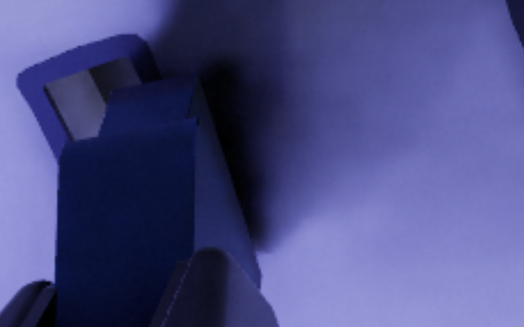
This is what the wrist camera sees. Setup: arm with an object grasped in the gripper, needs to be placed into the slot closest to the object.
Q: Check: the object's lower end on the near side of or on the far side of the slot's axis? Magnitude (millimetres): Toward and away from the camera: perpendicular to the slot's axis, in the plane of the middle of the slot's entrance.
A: 1.7 mm to the near side

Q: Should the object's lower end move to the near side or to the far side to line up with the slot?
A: far side

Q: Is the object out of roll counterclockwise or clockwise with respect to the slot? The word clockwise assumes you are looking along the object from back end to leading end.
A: clockwise

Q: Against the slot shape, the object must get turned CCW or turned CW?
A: CCW

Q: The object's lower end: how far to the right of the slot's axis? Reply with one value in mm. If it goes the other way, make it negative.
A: 4.0

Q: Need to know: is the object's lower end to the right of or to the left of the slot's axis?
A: right

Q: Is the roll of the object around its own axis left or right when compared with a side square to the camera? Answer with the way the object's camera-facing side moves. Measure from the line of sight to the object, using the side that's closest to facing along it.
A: left

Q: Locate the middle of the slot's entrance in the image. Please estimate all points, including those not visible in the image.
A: (137, 175)

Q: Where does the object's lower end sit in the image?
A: (188, 186)

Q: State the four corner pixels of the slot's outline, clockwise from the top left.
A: (38, 84), (128, 53), (231, 261), (145, 287)

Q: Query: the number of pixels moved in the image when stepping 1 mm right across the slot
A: 13.0

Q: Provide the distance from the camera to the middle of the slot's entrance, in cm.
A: 12.9 cm

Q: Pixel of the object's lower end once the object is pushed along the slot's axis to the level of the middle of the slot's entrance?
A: (192, 171)
